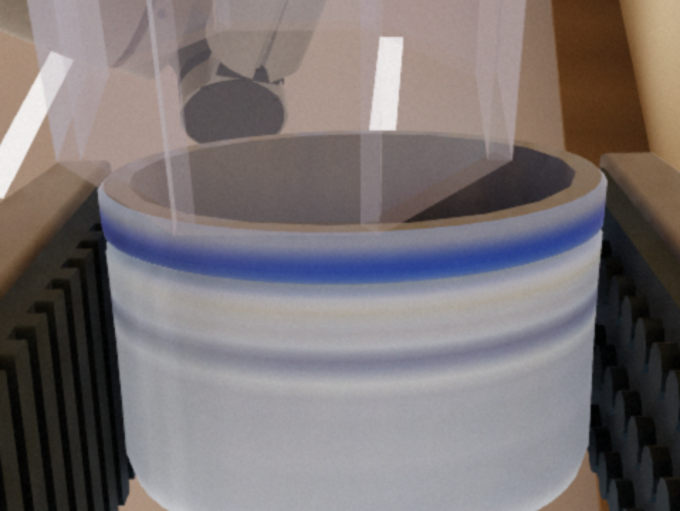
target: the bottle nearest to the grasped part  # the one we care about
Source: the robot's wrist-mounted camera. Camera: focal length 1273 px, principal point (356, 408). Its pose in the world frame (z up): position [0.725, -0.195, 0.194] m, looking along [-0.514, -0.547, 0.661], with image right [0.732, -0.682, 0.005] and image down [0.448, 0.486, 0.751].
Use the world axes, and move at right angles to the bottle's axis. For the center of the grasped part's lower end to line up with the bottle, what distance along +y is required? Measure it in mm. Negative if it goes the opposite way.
6
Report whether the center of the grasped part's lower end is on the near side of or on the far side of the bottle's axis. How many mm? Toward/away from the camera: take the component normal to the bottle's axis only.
Far side, 5 mm
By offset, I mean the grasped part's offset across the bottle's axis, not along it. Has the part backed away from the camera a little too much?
Yes
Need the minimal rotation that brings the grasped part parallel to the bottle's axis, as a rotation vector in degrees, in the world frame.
[14, -14, 0]
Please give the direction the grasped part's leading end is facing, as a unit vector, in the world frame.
[-0.24, -0.23, -0.94]
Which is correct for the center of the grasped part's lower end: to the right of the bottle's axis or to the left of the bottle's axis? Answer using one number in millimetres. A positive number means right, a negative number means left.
4
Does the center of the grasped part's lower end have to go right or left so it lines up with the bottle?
Left
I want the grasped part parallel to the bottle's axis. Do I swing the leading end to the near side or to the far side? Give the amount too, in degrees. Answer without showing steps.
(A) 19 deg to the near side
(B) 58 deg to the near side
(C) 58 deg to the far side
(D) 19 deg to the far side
A
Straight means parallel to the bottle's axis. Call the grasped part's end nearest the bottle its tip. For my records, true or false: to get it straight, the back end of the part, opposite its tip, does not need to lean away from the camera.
False
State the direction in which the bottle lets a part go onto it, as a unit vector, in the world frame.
[0.00, 0.00, -1.00]
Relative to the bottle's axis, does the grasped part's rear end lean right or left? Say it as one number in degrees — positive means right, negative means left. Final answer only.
0
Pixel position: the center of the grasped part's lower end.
(352, 172)
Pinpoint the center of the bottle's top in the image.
(290, 115)
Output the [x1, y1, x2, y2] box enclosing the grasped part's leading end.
[97, 129, 607, 234]
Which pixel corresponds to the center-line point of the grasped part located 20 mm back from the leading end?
(357, 444)
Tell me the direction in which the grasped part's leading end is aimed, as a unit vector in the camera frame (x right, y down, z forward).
[-0.02, -0.93, -0.37]
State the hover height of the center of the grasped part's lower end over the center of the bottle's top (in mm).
7 mm
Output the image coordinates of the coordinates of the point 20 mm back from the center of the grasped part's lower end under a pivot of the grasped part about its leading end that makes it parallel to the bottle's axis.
(353, 396)
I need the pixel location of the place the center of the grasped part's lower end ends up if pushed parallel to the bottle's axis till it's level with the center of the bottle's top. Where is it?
(351, 78)
